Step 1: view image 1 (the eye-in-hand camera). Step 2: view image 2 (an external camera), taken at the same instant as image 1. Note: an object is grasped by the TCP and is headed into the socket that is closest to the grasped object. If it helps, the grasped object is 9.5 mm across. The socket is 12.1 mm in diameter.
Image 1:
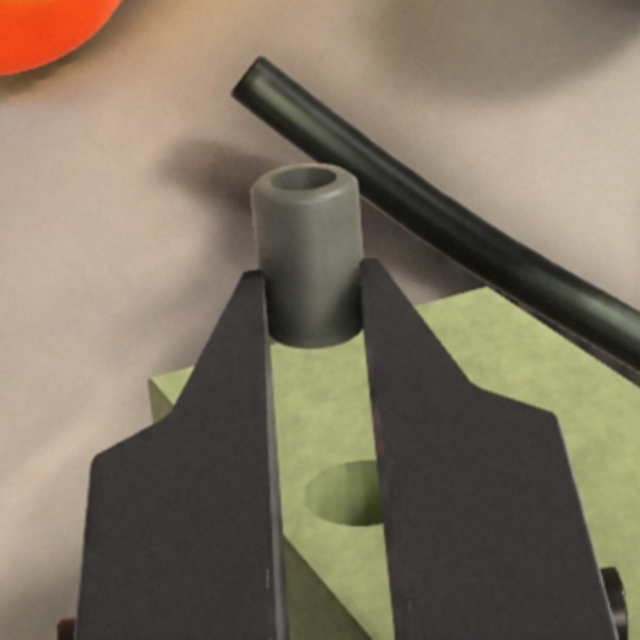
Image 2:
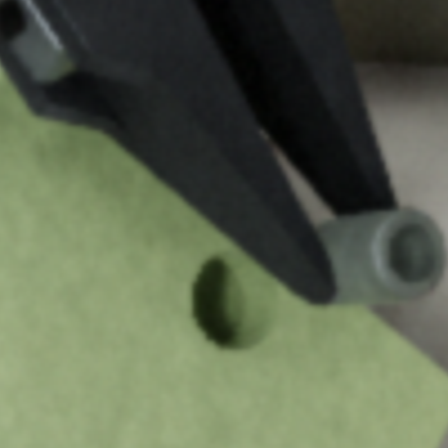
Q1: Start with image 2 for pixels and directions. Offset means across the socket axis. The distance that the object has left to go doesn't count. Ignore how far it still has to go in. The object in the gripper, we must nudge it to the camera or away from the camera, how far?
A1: To the camera, 2.2 mm.

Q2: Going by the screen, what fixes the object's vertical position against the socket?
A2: Bring it lower
